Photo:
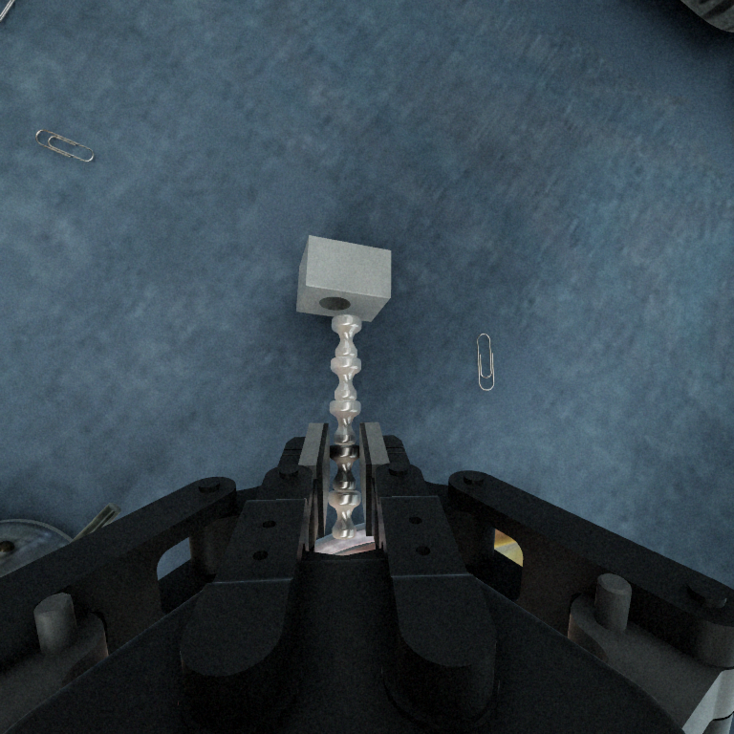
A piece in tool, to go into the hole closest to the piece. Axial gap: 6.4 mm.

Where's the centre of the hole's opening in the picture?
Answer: (334, 303)

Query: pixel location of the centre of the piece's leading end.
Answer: (346, 318)

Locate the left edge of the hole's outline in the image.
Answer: (319, 303)

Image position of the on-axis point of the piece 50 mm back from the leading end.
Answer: (345, 450)

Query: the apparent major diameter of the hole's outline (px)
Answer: 31 px

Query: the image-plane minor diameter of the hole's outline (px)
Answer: 13 px

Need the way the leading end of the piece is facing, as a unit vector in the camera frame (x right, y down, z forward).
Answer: [0.00, -0.98, 0.20]

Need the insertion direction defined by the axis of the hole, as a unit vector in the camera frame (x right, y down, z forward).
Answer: [0.02, -0.96, 0.29]

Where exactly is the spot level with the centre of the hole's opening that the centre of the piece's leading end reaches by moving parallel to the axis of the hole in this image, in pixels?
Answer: (347, 303)

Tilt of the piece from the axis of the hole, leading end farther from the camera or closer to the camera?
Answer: closer

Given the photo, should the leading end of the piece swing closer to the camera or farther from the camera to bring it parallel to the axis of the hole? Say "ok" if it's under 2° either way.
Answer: farther

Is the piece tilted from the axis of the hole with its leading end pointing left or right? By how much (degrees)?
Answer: left, 1.4°

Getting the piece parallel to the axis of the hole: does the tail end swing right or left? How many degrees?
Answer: left, 1.4°

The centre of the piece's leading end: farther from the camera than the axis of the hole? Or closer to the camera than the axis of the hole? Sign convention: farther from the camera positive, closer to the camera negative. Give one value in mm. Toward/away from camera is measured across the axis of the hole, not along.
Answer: -0.8
